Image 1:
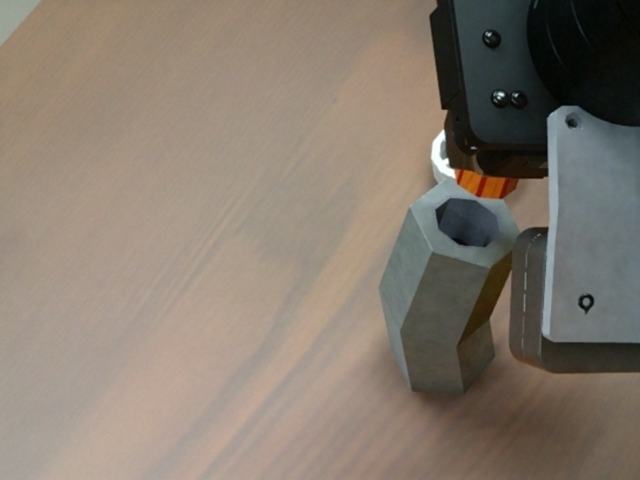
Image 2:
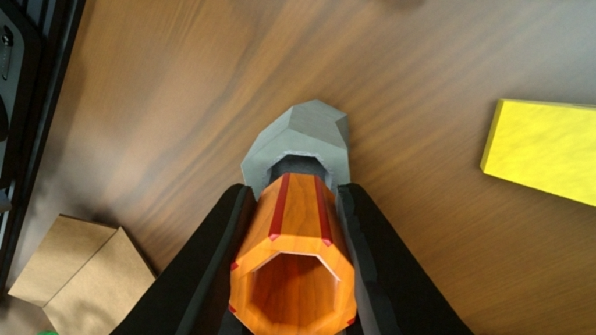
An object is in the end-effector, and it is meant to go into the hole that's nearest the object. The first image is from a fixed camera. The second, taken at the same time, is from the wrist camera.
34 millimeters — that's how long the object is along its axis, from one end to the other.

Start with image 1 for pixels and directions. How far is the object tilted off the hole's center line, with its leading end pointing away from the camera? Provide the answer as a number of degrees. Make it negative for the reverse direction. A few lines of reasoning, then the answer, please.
If it were straight, the object would be seen about 48° from end-on
It's seen about 54° from end-on
Its tail end leans 54 - 48 = 6° away from the camera, so its leading end points toward the camera
Final answer: -6

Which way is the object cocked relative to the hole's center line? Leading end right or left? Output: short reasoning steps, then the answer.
Leading end at [483, 179]
10 mm back along its center line: [491, 156]
If it were straight, that would be at [492, 159]
The difference has a component of 1.5 px left
At about 2.94 px/mm, that's 1.5 / 2.94 = 0.5 mm
Its tail end leans asin(0.5 / 10) = 3° that way, so its leading end points right
Final answer: right

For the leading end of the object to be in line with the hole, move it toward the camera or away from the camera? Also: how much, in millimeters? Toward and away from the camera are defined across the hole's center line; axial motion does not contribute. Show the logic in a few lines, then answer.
Image 1: leading end at [483, 179], hole at [467, 222]
Image 2: leading end at [298, 209], hole at [298, 185]
Let g be the gap along the axis, d the offset away from image 1's camera, and s the offset to the right in image 1
s ≈ -0.5 mm
In image 1 it looks 15.8 mm out along the axis: 0.73 g + 0.69 d = 15.8
In image 2 it looks 6.7 mm out along the axis: 0.42 g - 0.81 d + 0.41 s = 6.7
Solving: g = 19.9 mm, d = 1.8 mm
Final answer: 1.8 mm toward
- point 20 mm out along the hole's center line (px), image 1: [483, 183]
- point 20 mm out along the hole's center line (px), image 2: [296, 215]
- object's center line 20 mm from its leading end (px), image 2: [296, 248]
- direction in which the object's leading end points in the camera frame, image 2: [0.02, -0.26, 0.97]
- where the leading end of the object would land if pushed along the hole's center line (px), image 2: [299, 180]
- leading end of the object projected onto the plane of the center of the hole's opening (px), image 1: [467, 218]

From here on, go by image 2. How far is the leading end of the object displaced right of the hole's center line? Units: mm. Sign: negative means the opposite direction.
+0.4

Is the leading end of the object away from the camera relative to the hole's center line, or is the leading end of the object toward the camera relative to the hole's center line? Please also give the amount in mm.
1.9 mm toward
